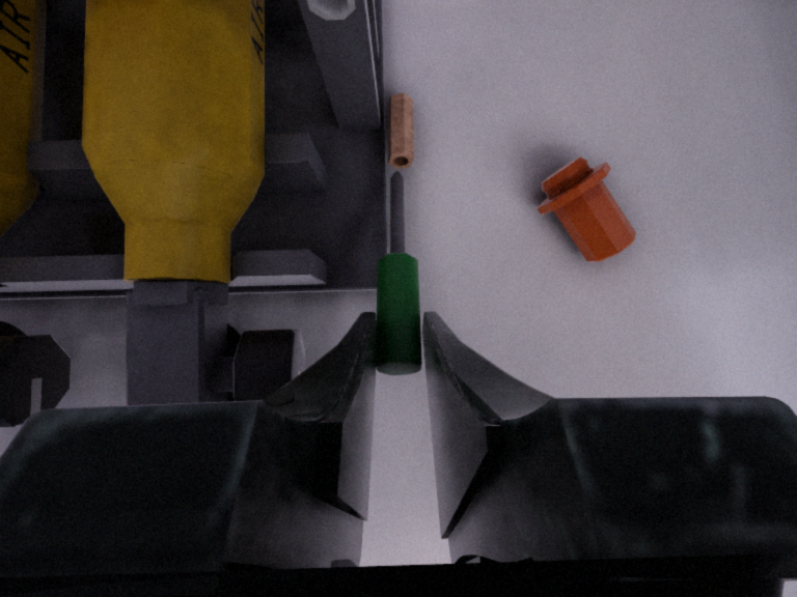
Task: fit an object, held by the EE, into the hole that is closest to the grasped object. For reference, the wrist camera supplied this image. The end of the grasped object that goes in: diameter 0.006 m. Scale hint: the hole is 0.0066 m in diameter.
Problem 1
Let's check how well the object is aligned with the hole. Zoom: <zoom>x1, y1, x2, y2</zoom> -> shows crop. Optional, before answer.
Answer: <zoom>360, 130, 470, 240</zoom>
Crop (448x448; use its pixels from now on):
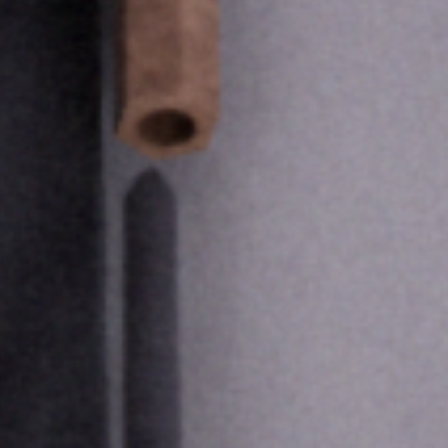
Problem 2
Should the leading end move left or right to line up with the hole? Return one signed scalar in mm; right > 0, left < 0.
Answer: 1.9
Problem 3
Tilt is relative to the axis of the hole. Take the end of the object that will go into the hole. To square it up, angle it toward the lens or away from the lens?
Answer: Toward the lens
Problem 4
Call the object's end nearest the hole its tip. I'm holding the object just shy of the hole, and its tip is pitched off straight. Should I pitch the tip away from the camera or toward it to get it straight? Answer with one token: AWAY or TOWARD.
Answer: TOWARD
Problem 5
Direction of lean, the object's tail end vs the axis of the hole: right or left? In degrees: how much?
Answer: right, 0.2°
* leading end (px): [150, 175]
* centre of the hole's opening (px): [166, 128]
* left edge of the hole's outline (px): [137, 128]
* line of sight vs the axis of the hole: 53.4°
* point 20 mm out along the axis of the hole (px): [167, 281]
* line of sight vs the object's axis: 44.3°
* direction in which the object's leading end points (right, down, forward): [-0.01, -0.88, 0.47]
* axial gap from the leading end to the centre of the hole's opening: 5.0 mm
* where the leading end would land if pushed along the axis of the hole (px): [150, 138]
